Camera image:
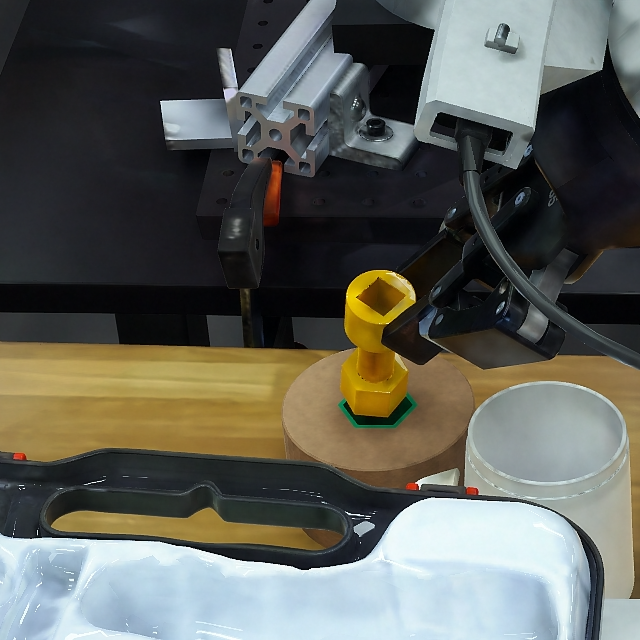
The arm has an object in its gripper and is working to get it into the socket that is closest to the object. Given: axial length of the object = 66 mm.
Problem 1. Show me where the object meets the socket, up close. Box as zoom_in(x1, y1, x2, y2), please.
zoom_in(230, 210, 540, 520)
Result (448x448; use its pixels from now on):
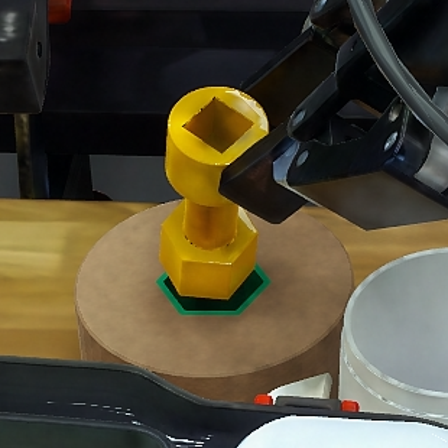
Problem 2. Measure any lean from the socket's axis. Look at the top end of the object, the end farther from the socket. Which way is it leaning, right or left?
Right
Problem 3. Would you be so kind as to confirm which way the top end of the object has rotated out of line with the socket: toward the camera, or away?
Toward
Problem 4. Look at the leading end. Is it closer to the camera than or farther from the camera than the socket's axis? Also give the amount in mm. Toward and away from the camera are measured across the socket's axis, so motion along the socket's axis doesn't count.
Farther, 0.2 mm
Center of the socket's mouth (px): (213, 281)
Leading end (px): (207, 264)
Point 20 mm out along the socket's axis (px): (209, 230)
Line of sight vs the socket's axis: 50°
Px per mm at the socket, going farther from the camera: 2.2
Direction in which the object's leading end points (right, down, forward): [-0.04, 0.62, 0.78]
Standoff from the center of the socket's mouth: 6.7 mm
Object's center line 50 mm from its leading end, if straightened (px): (196, 131)
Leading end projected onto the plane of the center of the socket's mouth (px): (208, 281)
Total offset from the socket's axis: 1.6 mm
